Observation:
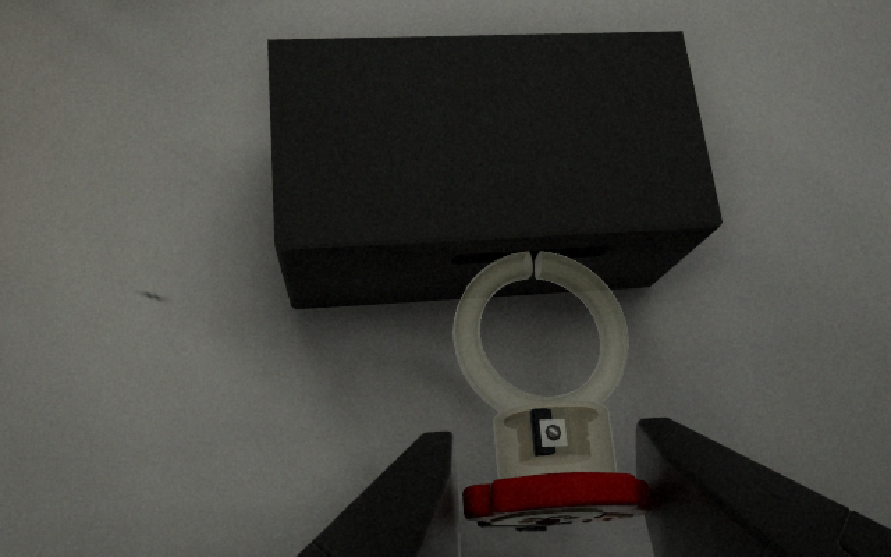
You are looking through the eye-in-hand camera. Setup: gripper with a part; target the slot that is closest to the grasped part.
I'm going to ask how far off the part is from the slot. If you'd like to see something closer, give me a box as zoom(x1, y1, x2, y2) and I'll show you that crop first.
zoom(260, 70, 730, 540)
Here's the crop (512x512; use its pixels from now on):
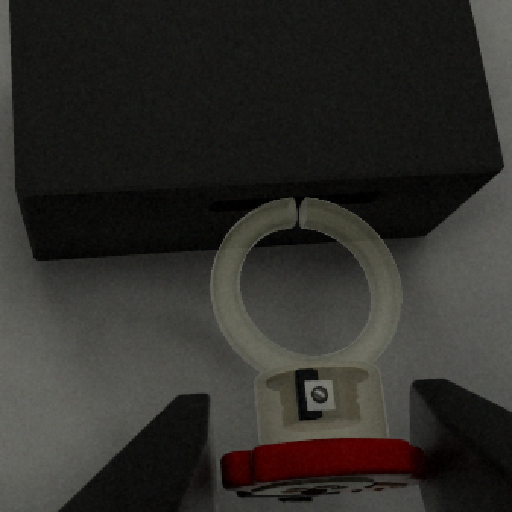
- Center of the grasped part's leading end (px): (296, 200)
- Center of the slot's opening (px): (296, 202)
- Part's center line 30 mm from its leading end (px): (324, 449)
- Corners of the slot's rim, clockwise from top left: (212, 201), (385, 191), (375, 202), (208, 212)
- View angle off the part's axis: 68°
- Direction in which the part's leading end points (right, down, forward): [-0.07, -0.93, 0.36]
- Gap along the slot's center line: 3.1 mm
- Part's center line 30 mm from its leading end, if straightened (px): (330, 450)
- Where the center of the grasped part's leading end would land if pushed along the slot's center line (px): (293, 177)

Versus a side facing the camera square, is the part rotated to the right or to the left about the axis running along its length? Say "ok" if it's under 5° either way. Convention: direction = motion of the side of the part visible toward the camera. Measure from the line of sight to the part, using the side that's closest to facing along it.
Right

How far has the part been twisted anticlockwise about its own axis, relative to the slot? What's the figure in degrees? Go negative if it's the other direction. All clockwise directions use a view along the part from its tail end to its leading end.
-3

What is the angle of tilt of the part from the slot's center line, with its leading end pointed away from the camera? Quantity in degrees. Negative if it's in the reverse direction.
4

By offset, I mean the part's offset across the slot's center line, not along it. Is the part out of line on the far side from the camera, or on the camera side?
On the camera side, 9.8 mm.

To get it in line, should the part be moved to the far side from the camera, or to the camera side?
To the far side from the camera, 9.8 mm.

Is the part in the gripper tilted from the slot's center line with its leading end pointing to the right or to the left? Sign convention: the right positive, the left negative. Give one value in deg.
1

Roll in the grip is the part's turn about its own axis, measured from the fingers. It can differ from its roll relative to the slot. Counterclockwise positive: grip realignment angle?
+12°

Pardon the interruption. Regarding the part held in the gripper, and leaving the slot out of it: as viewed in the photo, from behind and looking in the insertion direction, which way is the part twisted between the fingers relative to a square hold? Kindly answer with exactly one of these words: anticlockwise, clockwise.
clockwise
